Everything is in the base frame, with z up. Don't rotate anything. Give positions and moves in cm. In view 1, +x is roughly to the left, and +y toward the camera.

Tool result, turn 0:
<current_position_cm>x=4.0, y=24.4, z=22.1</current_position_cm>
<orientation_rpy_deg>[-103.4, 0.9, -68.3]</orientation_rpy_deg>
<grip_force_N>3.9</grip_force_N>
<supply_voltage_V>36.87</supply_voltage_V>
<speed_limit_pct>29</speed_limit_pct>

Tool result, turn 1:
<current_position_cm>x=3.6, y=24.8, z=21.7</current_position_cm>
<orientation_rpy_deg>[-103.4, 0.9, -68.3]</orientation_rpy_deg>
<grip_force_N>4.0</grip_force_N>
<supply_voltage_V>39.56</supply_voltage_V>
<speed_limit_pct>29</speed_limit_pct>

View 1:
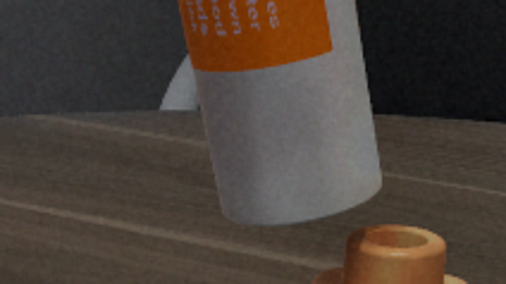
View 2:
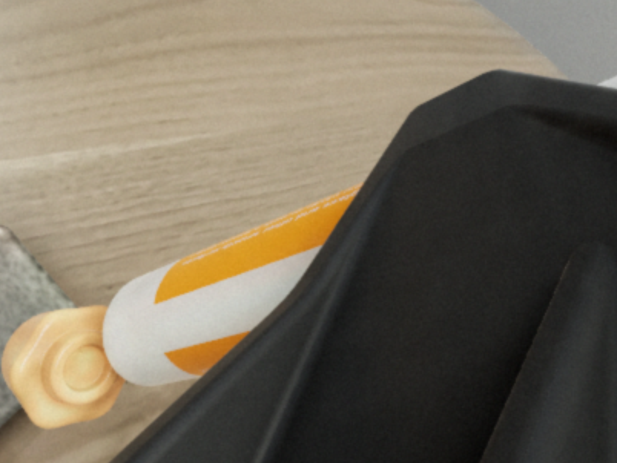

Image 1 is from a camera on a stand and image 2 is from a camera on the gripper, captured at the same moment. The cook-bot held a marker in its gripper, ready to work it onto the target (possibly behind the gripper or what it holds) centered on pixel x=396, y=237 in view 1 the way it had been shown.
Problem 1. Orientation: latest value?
[-103.4, 0.9, -68.3]
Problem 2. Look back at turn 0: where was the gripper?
x=4.0, y=24.4, z=22.1
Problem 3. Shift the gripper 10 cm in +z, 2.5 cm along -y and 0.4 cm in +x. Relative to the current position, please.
x=0.4, y=-2.5, z=10.0
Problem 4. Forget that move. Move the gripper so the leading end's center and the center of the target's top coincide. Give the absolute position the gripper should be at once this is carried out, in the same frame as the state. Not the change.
x=2.6, y=24.8, z=21.4
